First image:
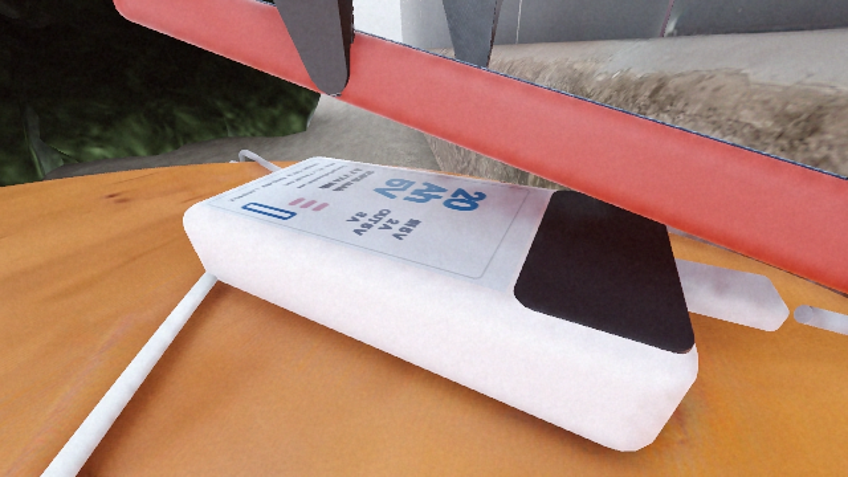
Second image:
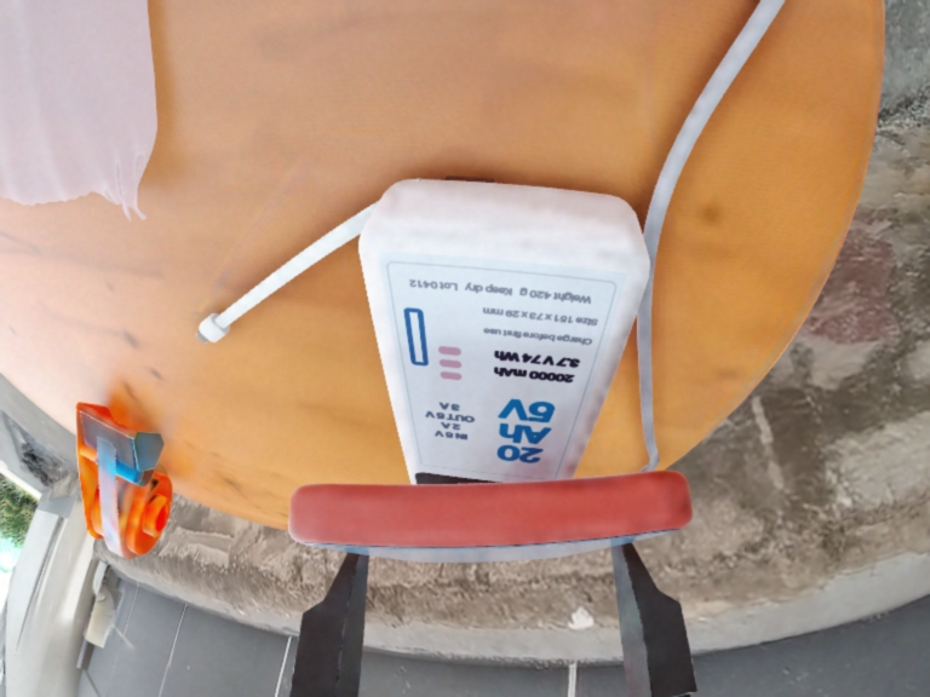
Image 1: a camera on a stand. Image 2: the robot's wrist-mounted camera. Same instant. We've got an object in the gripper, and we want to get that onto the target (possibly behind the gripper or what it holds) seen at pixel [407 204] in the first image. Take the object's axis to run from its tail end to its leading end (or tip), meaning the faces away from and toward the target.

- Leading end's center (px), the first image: (480, 121)
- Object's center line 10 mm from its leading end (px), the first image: (494, 79)
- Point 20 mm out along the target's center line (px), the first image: (403, 142)
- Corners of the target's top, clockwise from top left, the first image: (177, 207), (315, 154), (662, 201), (707, 369)
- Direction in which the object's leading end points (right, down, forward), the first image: [-0.26, 0.83, 0.49]
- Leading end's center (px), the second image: (489, 526)
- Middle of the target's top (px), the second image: (490, 428)
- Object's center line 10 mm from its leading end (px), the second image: (490, 554)
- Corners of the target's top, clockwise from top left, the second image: (358, 238), (648, 264), (553, 516), (416, 500)
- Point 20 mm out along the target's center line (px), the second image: (483, 481)
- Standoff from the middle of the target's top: 26.5 mm
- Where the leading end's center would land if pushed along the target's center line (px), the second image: (497, 460)
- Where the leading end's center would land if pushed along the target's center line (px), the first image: (475, 212)
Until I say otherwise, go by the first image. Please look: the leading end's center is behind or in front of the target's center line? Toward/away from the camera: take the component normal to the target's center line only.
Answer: In front
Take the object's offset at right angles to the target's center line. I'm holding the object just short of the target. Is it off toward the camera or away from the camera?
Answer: It's off toward the camera.
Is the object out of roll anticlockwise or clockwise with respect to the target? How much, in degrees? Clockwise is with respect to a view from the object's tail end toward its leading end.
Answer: 1.5° anticlockwise
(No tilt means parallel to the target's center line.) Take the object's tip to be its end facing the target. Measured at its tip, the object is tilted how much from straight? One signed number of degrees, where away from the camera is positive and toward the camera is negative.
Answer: -2.1°
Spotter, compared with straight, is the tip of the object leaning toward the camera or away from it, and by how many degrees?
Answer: Toward the camera, 2.1°
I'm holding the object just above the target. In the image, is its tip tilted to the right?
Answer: No
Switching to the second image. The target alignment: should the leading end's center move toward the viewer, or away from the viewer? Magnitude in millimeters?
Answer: 21.8 mm toward
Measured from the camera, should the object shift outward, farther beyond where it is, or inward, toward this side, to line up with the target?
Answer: Inward
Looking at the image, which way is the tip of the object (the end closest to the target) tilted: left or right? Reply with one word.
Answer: left
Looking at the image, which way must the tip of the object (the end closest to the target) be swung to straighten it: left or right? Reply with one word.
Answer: right
